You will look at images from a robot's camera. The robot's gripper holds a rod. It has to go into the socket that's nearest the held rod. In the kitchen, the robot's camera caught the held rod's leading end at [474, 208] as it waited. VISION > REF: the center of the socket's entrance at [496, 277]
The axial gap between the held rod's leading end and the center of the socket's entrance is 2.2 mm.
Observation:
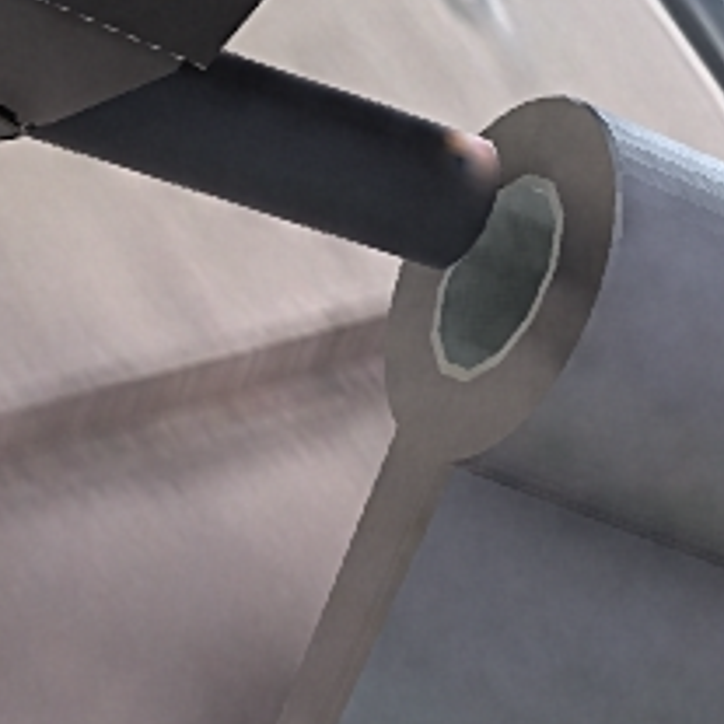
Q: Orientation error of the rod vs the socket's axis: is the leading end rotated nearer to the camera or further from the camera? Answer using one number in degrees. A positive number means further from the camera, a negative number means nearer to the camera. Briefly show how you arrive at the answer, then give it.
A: If it were straight, the rod would be seen about 60° from end-on
It's seen about 64° from end-on
Its rear end leans 64 - 60 = 4° further from the camera, so its leading end points nearer to the camera
So: -4

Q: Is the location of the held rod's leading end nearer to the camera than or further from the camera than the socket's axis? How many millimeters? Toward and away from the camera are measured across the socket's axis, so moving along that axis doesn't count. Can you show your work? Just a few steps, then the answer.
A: Leading end at [474, 208], socket at [496, 277]
Gap along the axis ≈ 2.2 mm
Pushed straight in, it lands at [495, 217]
Its miss has a component of 23.7 px further from the camera
Scale that way ≈ 6.09 px/mm
Offset = 23.7 / 6.09 = 3.9 mm
So: further, 3.9 mm

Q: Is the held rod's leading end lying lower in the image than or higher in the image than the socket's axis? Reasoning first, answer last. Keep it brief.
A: Leading end at [474, 208], socket at [496, 277]
Gap along the axis ≈ 2.2 mm
Pushed straight in, it lands at [495, 217]
Its miss has a component of 54.9 px toward the top of the picture
Scale that way ≈ 12.1 px/mm
Offset = 54.9 / 12.1 = 4.5 mm
So: higher
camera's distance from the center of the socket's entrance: 34.7 cm
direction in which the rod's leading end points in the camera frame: [0.87, 0.28, 0.40]
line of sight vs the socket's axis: 60 degrees
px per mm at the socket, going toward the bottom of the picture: 12.2
